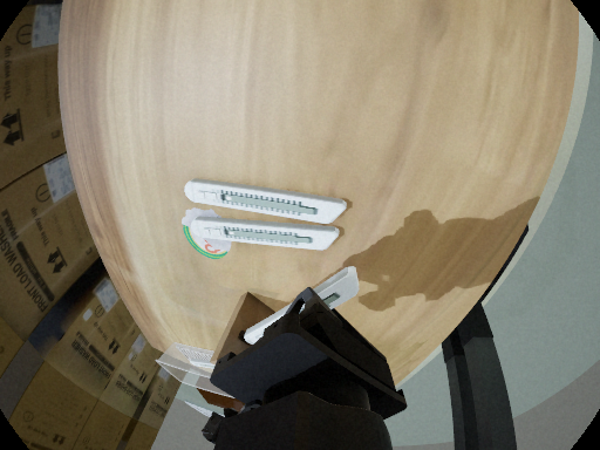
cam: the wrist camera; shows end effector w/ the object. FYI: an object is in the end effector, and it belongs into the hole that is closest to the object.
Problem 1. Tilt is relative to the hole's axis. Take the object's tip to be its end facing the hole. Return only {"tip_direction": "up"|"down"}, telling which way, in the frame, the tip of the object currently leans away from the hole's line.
{"tip_direction": "down"}
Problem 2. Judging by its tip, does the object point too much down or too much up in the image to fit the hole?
down
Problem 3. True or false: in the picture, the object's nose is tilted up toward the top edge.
False
